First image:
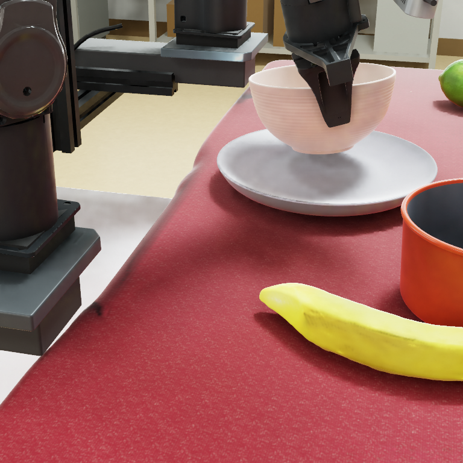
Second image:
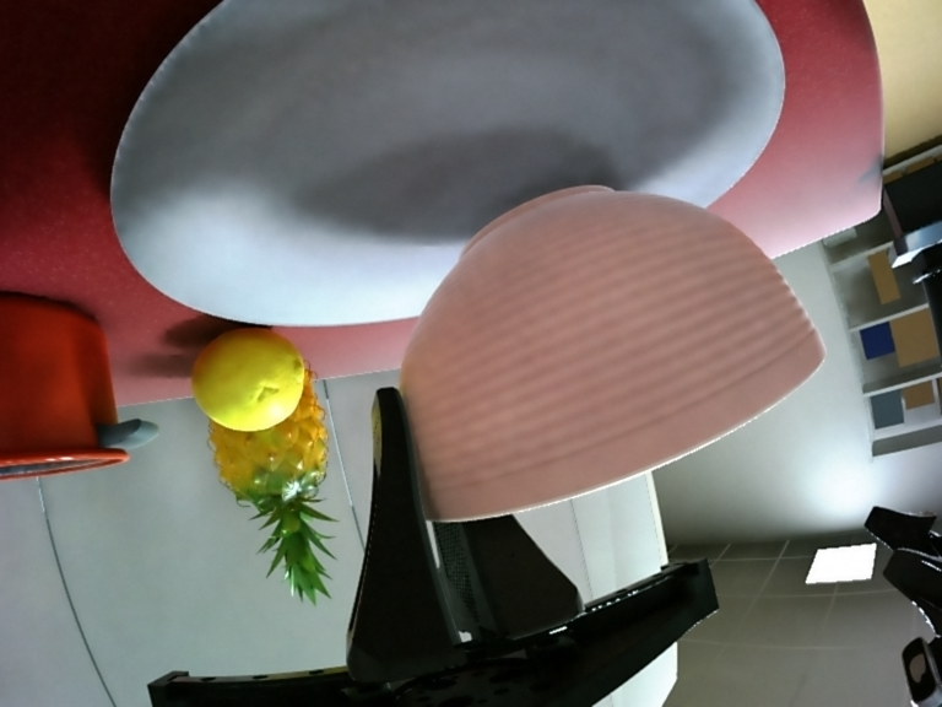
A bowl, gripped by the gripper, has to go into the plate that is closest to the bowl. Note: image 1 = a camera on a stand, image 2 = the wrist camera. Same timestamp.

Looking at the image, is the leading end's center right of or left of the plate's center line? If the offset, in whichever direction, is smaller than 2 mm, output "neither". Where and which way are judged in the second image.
right
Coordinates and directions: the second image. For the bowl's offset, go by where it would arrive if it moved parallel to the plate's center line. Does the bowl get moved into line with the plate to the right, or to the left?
left
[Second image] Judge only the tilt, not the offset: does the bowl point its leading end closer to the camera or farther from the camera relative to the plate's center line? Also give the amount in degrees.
0.7° farther
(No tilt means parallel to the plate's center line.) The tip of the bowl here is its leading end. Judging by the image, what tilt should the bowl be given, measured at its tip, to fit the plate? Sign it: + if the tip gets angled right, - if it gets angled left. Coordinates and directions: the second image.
8.0°
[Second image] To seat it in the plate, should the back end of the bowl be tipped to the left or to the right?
left
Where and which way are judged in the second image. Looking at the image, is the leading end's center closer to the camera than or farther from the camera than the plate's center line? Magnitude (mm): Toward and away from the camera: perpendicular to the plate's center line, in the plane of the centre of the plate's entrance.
14.6 mm farther
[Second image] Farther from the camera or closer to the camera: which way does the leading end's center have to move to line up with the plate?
closer
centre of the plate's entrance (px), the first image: (325, 159)
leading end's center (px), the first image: (323, 146)
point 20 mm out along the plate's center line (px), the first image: (326, 140)
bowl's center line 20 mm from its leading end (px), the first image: (322, 127)
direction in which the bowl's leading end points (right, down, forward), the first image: [0.08, 0.94, 0.34]
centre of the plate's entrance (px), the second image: (471, 226)
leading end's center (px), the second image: (539, 234)
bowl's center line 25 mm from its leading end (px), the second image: (568, 295)
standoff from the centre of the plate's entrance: 4.2 mm
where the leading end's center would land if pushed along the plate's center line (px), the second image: (536, 224)
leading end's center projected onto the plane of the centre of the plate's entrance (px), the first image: (322, 150)
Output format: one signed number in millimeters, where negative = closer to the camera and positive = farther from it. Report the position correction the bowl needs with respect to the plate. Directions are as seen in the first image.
-26.2
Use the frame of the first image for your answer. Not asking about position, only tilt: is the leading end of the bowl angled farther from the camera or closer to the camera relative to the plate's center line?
closer
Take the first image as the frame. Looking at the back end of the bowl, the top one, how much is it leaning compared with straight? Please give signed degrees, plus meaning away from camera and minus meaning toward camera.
+5.6°
